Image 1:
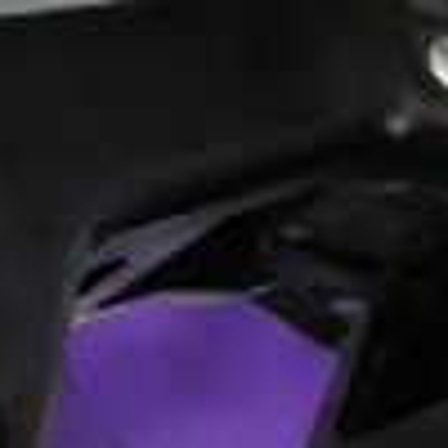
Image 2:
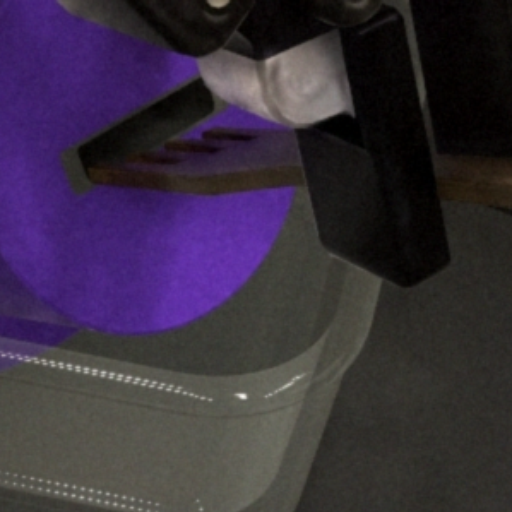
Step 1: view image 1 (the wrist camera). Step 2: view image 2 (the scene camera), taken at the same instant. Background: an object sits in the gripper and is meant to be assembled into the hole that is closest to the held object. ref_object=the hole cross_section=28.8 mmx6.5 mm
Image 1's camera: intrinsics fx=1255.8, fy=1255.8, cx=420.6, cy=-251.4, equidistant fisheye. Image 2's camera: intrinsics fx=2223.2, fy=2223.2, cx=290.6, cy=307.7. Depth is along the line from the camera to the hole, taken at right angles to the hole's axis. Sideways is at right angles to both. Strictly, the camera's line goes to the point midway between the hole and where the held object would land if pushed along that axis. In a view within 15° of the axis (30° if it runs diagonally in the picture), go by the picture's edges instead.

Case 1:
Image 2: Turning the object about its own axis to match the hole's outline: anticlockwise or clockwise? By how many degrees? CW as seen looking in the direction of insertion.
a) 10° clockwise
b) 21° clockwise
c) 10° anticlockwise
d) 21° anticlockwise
c
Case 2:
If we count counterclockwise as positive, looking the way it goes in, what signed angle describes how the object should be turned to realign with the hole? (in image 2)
10°
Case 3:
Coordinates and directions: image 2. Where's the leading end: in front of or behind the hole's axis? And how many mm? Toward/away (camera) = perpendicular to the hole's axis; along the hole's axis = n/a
in front, 0.5 mm
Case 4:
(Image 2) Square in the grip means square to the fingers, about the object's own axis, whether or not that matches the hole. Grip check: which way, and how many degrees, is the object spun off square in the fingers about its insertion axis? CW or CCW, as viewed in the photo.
CW 8°
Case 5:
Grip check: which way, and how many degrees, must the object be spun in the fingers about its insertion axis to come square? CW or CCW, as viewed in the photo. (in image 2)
CCW 8°
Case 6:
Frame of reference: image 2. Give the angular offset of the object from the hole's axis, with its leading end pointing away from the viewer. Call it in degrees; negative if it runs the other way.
+11
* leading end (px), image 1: x=301, y=276
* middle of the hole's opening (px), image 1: x=271, y=291
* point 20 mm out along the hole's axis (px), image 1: x=329, y=242
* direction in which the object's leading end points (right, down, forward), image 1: [-0.59, 0.50, 0.64]
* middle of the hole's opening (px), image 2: x=148, y=128
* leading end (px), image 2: x=154, y=155
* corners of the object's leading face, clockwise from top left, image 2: x=85, y=166, x=216, y=126, x=220, y=143, x=90, y=184
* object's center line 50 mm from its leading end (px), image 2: x=304, y=166
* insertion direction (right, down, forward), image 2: [-0.65, -0.09, 0.76]
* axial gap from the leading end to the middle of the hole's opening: 2.7 mm
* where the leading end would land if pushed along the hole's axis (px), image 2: x=144, y=154
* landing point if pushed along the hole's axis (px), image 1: x=293, y=282
